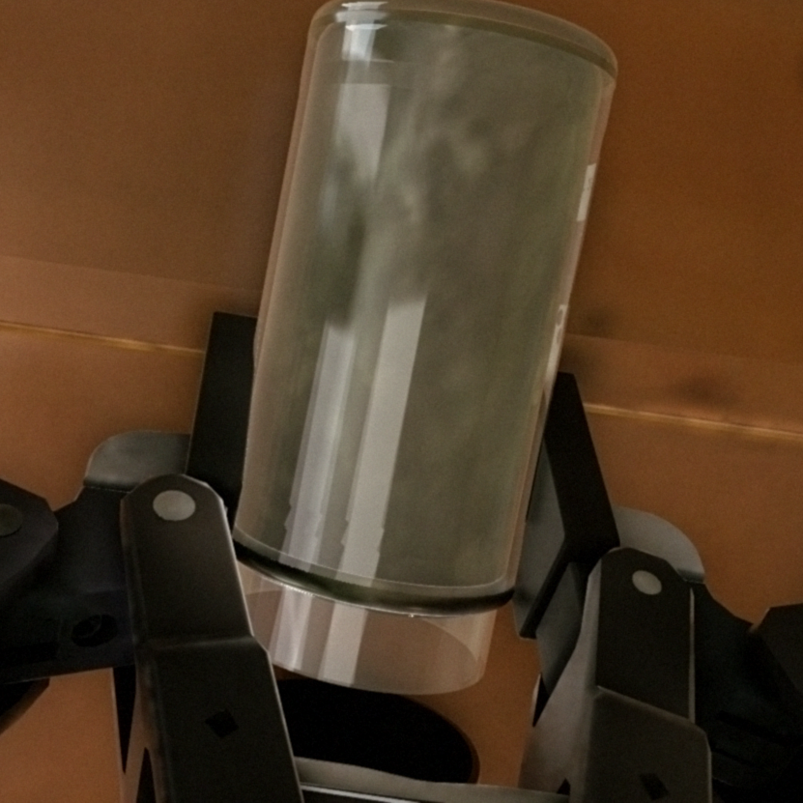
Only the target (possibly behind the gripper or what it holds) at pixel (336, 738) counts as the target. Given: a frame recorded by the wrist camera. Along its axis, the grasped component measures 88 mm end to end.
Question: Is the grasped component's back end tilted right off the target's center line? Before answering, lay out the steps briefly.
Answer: Leading end at [349, 635]
50 mm back along its center line: [413, 299]
If it were straight, that would be at [386, 296]
The difference has a component of 27.6 px right
At about 7.04 px/mm, that's 27.6 / 7.04 = 3.9 mm
Its back end leans asin(3.9 / 50) = 4° that way, so its leading end points left
Answer: yes

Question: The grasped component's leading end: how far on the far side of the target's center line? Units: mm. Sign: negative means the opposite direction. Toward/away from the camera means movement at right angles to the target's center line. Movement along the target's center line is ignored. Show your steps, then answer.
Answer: Leading end at [349, 635], target at [336, 738]
Gap along the axis ≈ 19.5 mm
Pushed straight in, it lands at [335, 760]
Its miss has a component of 21.5 px toward the camera
Scale that way ≈ 3.23 px/mm
Offset = 21.5 / 3.23 = 6.7 mm
Answer: -6.7

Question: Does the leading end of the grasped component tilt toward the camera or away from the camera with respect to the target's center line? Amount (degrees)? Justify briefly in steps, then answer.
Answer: If it were straight, the grasped component would be seen about 68° from end-on
It's seen about 72° from end-on
Its back end leans 72 - 68 = 4° away from the camera, so its leading end points toward the camera
Answer: toward, 4°

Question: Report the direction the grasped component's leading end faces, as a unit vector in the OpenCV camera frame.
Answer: [-0.18, 0.98, 0.06]
